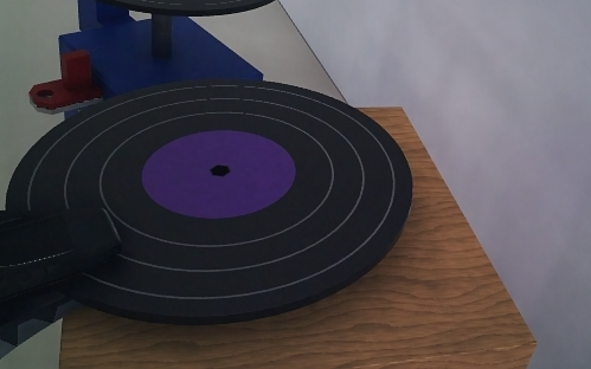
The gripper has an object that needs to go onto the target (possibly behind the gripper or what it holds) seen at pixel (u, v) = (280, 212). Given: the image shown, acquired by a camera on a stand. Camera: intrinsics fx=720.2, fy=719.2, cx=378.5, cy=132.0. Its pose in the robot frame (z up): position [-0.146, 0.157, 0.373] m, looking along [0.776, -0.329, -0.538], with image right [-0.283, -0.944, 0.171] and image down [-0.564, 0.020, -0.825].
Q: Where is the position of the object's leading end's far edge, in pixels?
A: (235,85)
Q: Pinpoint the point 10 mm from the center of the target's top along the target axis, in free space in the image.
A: (282,192)
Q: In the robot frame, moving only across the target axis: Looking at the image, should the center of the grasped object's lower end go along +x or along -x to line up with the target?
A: -x
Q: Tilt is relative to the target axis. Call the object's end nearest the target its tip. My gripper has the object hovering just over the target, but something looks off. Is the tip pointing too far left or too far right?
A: Too far right.
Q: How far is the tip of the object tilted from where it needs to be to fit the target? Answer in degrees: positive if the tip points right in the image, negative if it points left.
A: +5°
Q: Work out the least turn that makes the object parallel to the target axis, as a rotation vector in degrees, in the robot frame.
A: [5, -2, 0]
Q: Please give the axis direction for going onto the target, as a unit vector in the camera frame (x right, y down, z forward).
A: [-0.17, 0.83, 0.54]
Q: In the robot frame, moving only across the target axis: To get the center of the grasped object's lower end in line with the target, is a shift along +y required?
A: no
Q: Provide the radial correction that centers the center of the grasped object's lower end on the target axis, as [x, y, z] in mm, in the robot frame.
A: [-10.6, -22.7, 0.0]
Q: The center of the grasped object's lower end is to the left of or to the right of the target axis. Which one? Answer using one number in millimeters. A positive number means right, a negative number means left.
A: -24.4
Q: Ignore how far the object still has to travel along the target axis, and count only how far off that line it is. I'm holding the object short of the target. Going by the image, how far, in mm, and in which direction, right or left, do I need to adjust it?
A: 24.4 mm, right
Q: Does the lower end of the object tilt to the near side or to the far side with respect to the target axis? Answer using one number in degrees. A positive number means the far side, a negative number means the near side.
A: -1
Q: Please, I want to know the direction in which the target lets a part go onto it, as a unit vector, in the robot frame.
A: [0.00, 0.00, -1.00]
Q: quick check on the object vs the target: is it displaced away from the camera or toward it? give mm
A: away from the camera, 5.8 mm
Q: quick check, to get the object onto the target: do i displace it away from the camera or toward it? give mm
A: toward the camera, 5.8 mm
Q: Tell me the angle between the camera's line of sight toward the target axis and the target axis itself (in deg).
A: 50
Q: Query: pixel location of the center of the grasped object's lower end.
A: (220,178)
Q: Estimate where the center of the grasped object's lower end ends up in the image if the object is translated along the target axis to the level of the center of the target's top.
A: (219,198)
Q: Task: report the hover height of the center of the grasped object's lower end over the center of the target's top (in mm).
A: 9.7
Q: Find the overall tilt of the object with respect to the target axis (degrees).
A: 5
